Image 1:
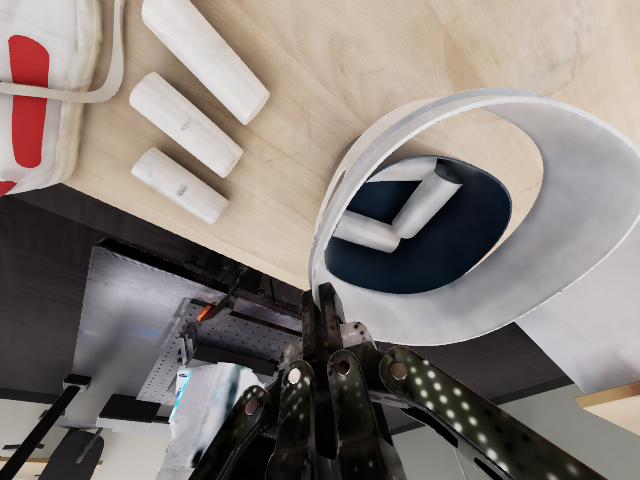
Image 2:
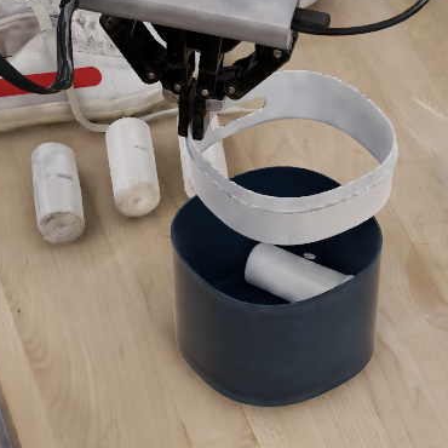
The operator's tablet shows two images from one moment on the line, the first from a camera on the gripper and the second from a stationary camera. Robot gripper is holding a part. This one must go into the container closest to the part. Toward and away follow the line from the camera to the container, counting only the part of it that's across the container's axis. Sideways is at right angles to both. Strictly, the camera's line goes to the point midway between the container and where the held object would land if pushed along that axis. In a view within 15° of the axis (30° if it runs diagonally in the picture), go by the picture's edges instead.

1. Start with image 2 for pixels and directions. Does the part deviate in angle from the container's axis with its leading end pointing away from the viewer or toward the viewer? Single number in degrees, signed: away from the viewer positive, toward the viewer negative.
-0.8
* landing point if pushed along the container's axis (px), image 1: [407, 209]
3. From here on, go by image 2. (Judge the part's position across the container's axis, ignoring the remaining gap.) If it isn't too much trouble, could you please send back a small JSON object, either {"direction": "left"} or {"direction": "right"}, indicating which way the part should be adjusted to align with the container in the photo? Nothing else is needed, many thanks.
{"direction": "left"}
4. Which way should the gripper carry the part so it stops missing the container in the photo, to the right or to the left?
It should carry it to the left.
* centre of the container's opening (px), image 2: [276, 234]
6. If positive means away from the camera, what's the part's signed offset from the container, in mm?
+33 mm
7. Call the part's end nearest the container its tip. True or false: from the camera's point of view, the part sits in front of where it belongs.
False
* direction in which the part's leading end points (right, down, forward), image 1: [-0.04, -0.59, 0.81]
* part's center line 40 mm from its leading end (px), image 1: [455, 271]
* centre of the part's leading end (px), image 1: [419, 225]
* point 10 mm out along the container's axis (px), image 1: [415, 253]
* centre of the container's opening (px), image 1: [410, 245]
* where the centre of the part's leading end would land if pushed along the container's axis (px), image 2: [290, 202]
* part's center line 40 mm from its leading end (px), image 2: [292, 133]
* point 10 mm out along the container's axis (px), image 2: [276, 223]
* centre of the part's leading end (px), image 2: [290, 179]
